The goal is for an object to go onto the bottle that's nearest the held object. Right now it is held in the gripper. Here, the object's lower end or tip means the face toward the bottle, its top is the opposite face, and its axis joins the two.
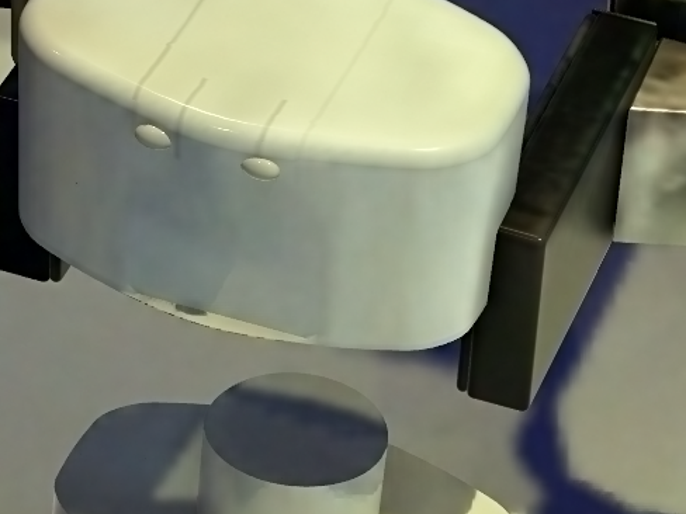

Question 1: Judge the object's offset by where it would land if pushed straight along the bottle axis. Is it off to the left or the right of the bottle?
left
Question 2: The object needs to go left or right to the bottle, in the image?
Right
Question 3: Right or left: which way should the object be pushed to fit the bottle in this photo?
It should be pushed to the right.
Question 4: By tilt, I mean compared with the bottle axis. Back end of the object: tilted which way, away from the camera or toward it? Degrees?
Toward the camera, 3°
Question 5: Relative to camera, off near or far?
Far
